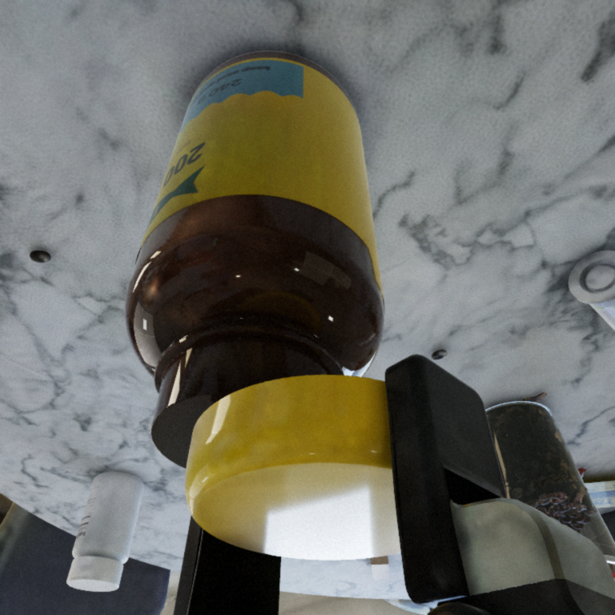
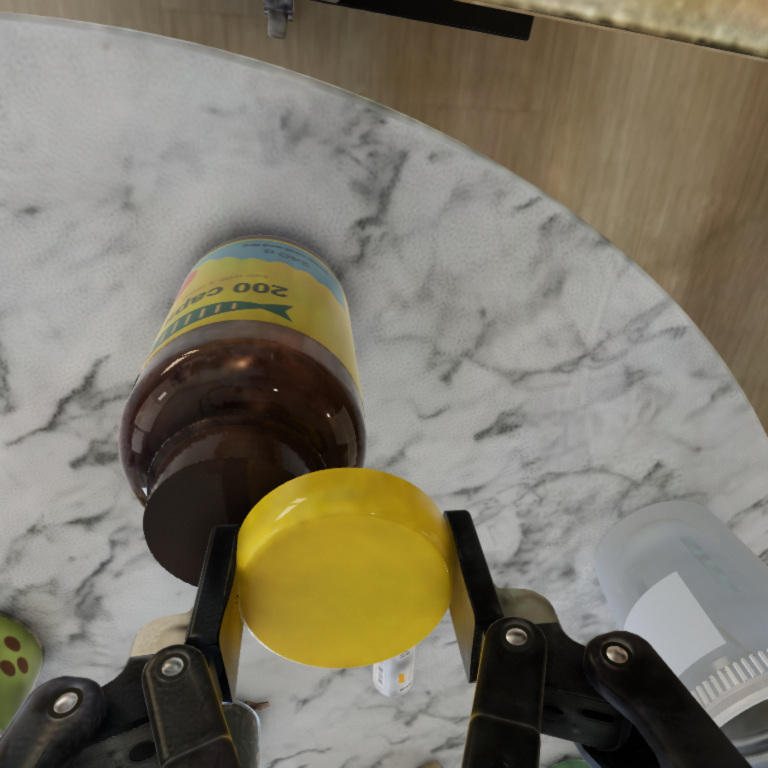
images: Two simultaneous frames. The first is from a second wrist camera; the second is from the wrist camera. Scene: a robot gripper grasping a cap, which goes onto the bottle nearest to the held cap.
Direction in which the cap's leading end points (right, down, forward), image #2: [-0.10, -0.47, 0.88]
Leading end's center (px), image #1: (325, 449)

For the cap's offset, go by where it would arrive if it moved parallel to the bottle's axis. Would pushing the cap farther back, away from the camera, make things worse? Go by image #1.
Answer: No

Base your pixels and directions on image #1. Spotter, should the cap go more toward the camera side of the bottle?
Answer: No
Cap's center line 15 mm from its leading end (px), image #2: (346, 598)
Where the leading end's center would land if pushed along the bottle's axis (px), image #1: (324, 398)
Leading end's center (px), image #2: (344, 554)
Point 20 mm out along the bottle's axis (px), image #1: (239, 521)
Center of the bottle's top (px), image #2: (235, 530)

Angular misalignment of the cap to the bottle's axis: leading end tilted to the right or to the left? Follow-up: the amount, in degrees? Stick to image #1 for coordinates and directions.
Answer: Right, 1°
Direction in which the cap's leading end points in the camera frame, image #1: [0.02, -0.74, 0.67]
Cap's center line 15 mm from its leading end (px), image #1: (326, 521)
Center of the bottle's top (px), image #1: (246, 443)
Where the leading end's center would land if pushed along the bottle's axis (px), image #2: (341, 522)
